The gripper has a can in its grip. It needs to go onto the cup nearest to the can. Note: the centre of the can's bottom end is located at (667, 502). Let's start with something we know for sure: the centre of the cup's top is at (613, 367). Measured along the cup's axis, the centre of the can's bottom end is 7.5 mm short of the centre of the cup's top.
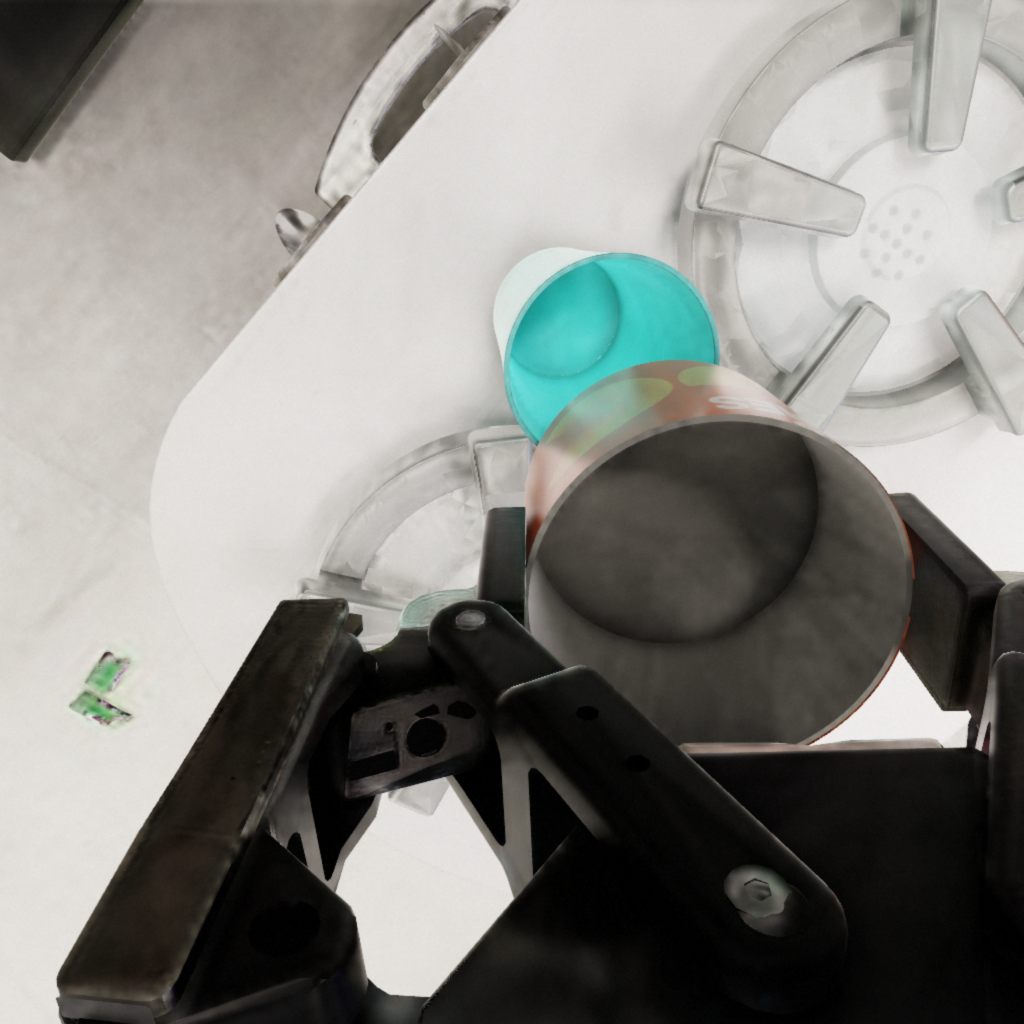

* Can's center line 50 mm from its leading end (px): (710, 593)
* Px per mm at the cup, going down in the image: 4.5
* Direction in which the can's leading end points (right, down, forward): [0.02, -0.32, 0.95]
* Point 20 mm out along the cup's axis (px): (637, 390)
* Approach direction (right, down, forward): [-0.13, -0.38, 0.92]
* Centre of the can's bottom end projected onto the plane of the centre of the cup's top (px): (658, 490)
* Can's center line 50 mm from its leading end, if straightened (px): (751, 608)
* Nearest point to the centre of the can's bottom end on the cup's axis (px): (622, 375)
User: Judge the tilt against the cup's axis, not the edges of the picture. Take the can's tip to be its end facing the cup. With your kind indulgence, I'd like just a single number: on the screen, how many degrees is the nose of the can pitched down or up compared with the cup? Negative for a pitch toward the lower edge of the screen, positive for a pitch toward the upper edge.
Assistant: -4°
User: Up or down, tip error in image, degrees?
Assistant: Down 4°
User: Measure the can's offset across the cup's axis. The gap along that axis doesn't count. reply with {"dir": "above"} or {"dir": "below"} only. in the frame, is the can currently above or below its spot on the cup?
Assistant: {"dir": "below"}
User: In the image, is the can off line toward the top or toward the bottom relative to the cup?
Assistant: Toward the bottom
